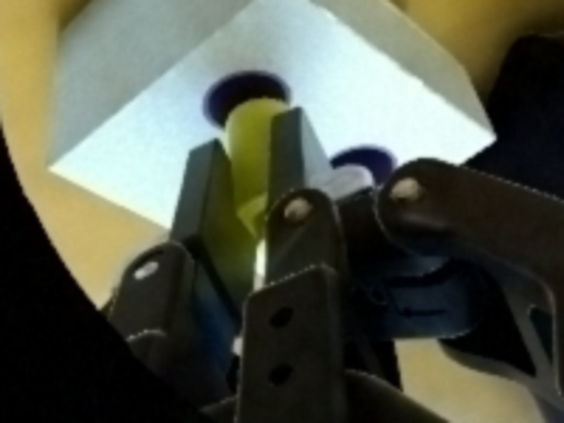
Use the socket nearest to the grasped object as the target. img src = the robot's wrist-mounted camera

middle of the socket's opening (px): (247, 102)
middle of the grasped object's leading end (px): (260, 121)
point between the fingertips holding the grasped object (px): (264, 166)
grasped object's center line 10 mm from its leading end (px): (266, 156)
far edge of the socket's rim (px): (251, 129)
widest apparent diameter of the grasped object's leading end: 68 px
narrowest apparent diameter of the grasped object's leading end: 46 px
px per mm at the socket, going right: 4.2
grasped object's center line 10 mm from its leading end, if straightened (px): (266, 157)
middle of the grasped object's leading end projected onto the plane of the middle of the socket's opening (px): (257, 106)
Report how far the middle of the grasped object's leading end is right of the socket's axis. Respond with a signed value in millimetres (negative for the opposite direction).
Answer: 2
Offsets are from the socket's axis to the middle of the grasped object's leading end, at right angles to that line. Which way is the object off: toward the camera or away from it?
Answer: Away from the camera, 2 mm.
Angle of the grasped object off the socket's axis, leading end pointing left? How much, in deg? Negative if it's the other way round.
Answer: 0
